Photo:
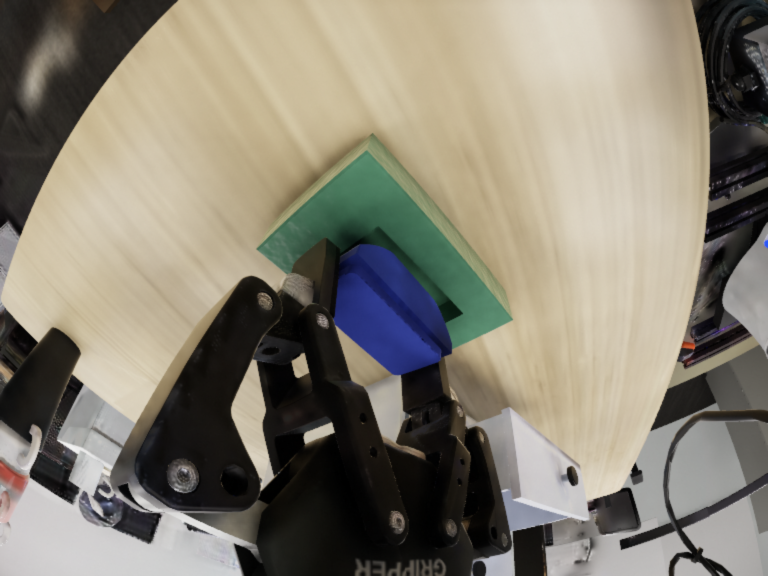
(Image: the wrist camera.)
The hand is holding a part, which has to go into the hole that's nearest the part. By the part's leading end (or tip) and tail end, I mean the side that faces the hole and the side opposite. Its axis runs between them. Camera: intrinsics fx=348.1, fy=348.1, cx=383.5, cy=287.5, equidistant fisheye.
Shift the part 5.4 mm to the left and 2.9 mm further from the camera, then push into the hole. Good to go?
No. That move goes the wrong way. Swing the part's tail end 5 degrees to the right, pivoting on its leading end. Roll it 2 degrees anticlockwise, as seen from its tail end. Move the part 5.4 mm to the right and 2.9 mm further from the camera. Then slide it straight in.

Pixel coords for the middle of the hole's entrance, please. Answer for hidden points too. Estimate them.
(397, 290)

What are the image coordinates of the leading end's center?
(386, 292)

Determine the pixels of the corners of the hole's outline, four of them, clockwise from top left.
(324, 265), (378, 225), (463, 313), (412, 339)

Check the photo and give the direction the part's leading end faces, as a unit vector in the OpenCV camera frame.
[0.15, -0.65, 0.74]

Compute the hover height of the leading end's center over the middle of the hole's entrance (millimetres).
4.8 mm

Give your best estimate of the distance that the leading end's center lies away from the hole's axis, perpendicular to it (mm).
6.1 mm
